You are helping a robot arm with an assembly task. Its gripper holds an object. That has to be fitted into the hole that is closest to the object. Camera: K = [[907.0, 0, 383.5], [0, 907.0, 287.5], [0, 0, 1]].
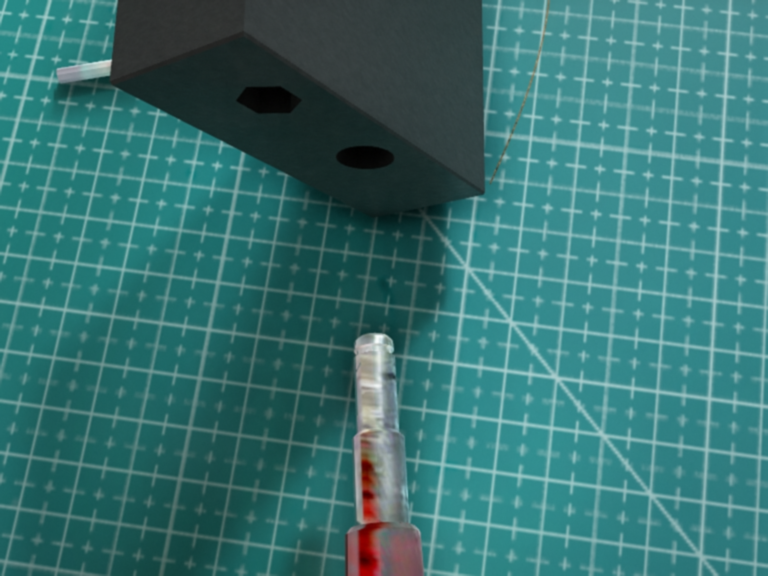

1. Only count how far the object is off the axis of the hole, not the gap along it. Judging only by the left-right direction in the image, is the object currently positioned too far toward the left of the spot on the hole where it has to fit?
No
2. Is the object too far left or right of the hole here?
right
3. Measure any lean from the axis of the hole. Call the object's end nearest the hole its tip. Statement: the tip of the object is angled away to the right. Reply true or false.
false
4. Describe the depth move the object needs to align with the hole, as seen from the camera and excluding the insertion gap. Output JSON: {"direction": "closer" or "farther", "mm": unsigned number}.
{"direction": "closer", "mm": 5.8}
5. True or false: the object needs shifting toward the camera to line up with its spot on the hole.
True
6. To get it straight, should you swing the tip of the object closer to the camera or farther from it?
closer
